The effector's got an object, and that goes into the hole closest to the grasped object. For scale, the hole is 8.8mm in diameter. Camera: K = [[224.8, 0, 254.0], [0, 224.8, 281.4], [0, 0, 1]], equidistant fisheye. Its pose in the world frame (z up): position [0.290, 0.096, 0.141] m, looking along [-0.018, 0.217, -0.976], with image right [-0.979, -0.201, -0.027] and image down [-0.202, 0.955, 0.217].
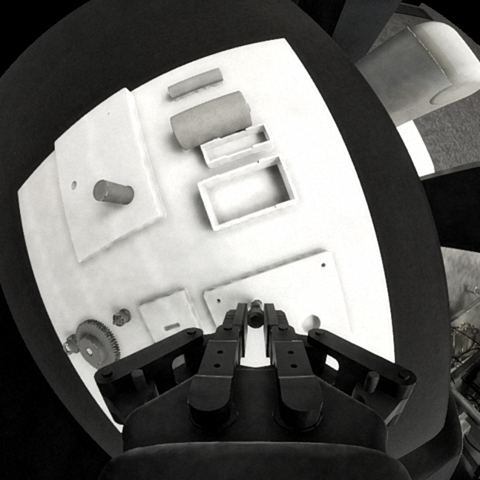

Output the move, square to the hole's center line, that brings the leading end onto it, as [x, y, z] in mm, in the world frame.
[-0.6, 1.5, 0.0]
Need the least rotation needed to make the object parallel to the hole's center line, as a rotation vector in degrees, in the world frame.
[3, 1, 0]
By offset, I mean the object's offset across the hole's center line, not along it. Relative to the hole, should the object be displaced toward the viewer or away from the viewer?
Away from the viewer
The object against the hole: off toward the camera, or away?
toward the camera
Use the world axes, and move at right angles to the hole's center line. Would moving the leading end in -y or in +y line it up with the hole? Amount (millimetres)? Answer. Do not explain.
+y, 1.5 mm
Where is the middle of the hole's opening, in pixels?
(256, 304)
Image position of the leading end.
(256, 305)
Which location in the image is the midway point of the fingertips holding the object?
(255, 319)
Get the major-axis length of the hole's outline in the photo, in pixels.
11 px
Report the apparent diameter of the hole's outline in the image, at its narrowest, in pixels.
10 px
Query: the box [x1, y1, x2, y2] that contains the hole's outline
[251, 299, 262, 309]
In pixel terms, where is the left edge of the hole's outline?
(251, 304)
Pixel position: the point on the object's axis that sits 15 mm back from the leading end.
(255, 312)
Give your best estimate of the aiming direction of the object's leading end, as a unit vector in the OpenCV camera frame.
[0.03, -0.27, 0.96]
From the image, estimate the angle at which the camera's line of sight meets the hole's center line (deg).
18 deg
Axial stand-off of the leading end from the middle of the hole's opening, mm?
Unclear at this size: about 0 to 12 mm. A closer look would help.
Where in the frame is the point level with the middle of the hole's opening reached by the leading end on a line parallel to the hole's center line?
(256, 302)
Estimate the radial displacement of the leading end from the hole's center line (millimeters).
1.6 mm
